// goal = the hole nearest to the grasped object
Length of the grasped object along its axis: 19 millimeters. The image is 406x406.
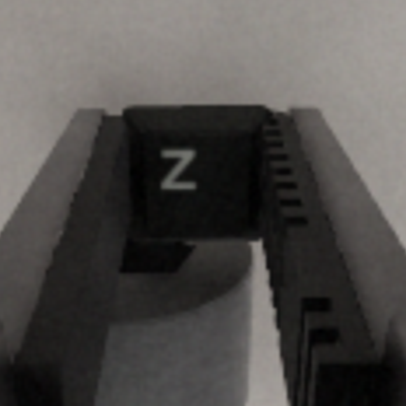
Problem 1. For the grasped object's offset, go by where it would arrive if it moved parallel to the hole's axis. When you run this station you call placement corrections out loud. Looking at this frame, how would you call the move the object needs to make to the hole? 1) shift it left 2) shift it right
1

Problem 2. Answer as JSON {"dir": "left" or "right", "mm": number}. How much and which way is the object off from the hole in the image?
{"dir": "right", "mm": 9.7}

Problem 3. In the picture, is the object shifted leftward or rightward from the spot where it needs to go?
It's shifted rightward.

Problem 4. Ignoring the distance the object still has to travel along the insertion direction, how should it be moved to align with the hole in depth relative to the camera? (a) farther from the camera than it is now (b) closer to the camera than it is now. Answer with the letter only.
a
